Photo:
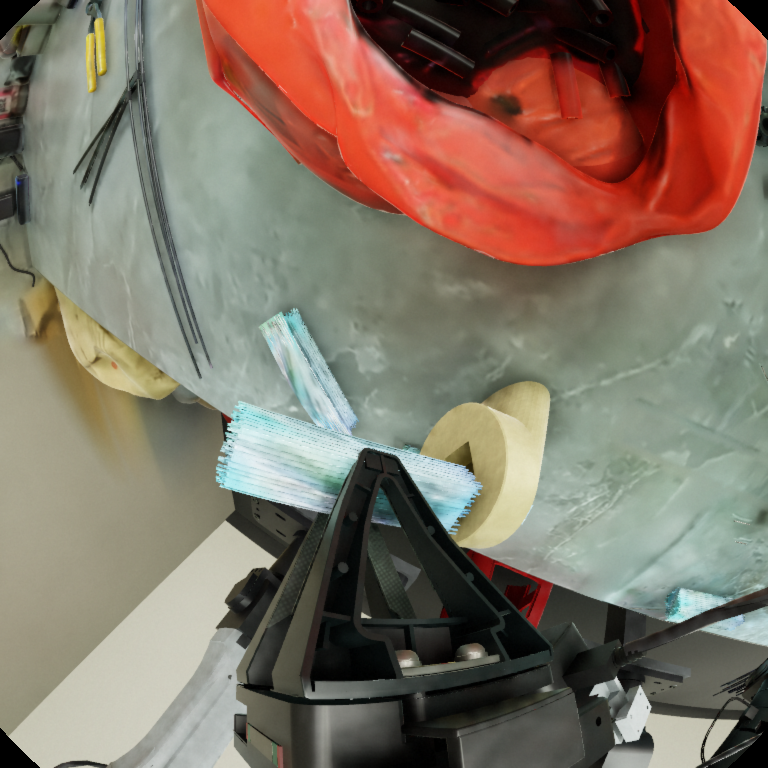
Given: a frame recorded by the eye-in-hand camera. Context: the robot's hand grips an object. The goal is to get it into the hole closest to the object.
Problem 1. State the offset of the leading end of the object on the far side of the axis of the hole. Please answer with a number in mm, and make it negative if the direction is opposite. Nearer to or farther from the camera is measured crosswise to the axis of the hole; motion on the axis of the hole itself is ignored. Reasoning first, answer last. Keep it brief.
Leading end at [462, 501], hole at [452, 472]
Gap along the axis ≈ 1.3 mm
Pushed straight in, it lands at [464, 501]
Its miss has a component of 18.5 px to the near side
Scale that way ≈ 1.38 px/mm
Offset = 18.5 / 1.38 = 13.4 mm
=> -13.4
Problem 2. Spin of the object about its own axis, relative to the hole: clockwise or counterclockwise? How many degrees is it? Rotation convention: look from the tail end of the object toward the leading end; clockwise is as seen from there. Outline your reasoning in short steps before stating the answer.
Across its leading end, its midline runs from [447, 522] to [476, 477]
Matched to the hole, that would run from [444, 511] to [481, 489]
So it's rolled about 29° counterclockwise
=> 29° counterclockwise
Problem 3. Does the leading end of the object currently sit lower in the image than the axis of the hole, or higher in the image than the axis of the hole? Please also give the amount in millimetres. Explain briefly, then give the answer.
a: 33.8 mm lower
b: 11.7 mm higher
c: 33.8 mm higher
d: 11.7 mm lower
Leading end at [462, 501], hole at [452, 472]
Gap along the axis ≈ 1.3 mm
Pushed straight in, it lands at [464, 501]
Its miss has a component of 26.0 px toward the bottom of the picture
Scale that way ≈ 2.22 px/mm
Offset = 26.0 / 2.22 = 11.7 mm
=> d
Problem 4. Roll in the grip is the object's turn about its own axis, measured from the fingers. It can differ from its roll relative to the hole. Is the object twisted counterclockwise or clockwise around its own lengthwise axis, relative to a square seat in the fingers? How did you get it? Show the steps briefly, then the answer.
Across its leading end, its midline runs from [447, 522] to [476, 477]
Square in the fingers, that would run from [444, 513] to [481, 486]
So it's rolled about 24° counterclockwise
=> Counterclockwise
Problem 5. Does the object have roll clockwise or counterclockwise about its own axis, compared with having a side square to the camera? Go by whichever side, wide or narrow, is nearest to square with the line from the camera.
Clockwise
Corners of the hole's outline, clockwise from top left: [433, 467], [468, 440], [475, 477], [437, 502]
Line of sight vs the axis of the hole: 53°
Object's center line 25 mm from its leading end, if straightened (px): [414, 491]
